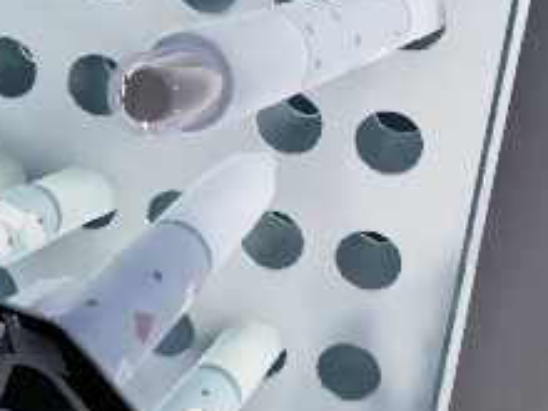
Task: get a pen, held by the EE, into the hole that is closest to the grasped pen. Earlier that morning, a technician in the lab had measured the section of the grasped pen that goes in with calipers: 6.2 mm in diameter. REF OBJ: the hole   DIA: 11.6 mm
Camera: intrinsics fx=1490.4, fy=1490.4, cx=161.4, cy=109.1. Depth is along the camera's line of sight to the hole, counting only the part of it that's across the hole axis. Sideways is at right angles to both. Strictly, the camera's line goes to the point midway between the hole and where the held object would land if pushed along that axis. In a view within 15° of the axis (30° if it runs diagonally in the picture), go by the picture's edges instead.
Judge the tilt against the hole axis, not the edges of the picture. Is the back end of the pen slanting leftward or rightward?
It slants leftward.

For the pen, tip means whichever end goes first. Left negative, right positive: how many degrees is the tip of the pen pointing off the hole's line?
5°

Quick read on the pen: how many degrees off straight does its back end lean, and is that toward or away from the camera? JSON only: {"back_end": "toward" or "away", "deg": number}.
{"back_end": "toward", "deg": 5}

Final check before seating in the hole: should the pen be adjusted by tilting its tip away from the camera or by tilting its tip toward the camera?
It should be adjusted by tilting its tip 5° toward the camera.
